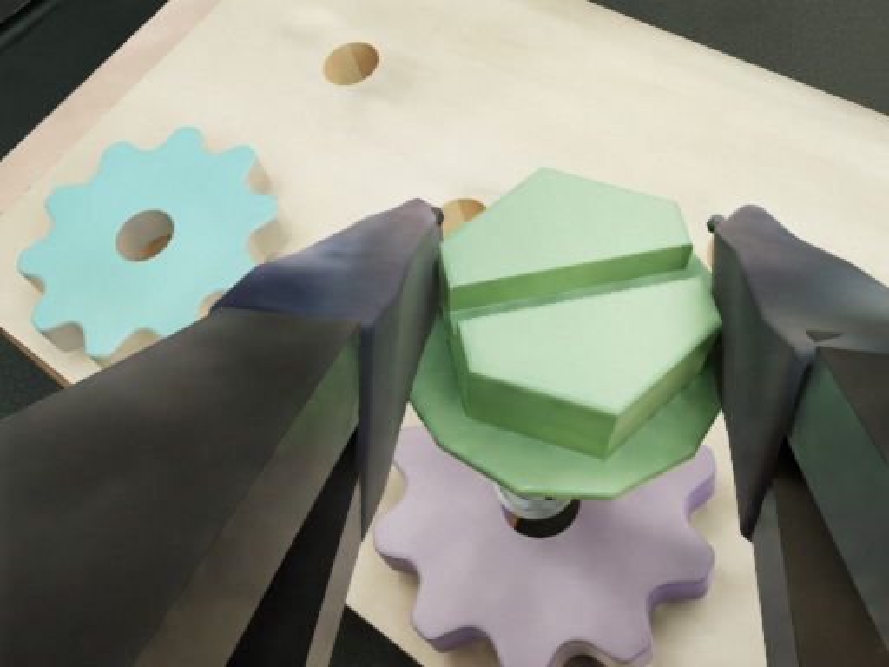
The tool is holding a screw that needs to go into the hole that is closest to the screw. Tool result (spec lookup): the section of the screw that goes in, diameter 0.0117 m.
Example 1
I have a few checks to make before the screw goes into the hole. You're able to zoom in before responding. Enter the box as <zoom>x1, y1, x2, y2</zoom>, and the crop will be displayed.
<zoom>350, 320, 660, 630</zoom>
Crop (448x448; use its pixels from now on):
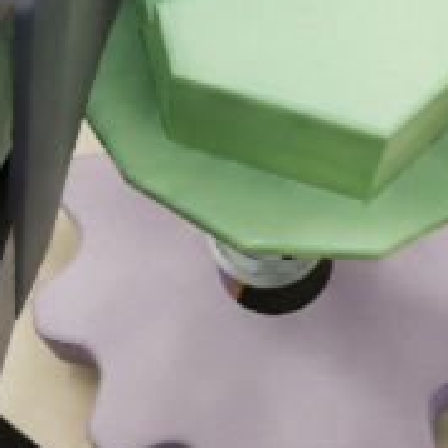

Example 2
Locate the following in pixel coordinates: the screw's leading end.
(260, 235)

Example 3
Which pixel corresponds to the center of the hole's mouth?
(274, 258)

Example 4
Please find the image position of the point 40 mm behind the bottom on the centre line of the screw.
(296, 62)

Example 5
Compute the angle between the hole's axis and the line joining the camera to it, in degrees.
22°

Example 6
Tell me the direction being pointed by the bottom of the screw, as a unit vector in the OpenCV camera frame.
[0.01, 0.46, 0.89]

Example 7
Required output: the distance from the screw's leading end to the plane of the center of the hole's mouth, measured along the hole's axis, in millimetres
7.9 mm

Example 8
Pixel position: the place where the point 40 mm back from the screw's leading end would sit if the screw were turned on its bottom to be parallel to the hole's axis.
(190, 46)

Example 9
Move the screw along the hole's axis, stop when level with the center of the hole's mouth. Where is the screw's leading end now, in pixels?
(270, 263)

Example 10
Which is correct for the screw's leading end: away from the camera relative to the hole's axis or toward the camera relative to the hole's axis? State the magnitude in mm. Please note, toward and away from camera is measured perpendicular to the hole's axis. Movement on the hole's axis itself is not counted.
toward, 0.3 mm

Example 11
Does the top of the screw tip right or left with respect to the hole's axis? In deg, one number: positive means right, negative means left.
10
